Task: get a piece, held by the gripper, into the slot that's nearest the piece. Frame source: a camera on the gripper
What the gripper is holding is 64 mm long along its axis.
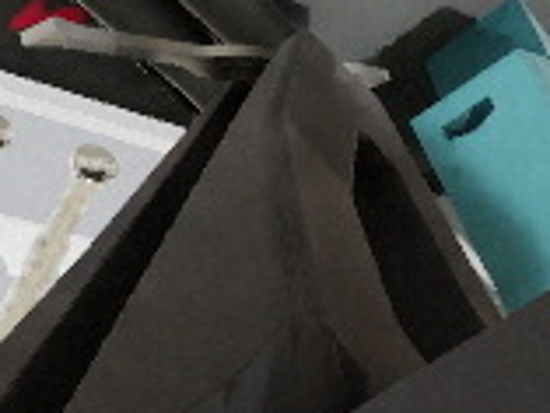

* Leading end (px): [369, 84]
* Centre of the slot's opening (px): [469, 121]
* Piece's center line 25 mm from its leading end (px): [271, 69]
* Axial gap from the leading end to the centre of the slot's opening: 0.0156 m
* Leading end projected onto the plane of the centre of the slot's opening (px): [416, 94]
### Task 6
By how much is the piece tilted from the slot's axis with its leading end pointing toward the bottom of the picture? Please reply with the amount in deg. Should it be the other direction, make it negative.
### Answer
-1
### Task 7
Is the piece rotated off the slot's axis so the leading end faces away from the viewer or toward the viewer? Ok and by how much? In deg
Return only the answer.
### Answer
0°
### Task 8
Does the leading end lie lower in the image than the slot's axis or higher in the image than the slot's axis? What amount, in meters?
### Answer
0.0023 m higher
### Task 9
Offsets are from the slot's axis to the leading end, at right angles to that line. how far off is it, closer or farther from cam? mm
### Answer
farther, 8.2 mm
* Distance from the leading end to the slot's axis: 0.0086 m
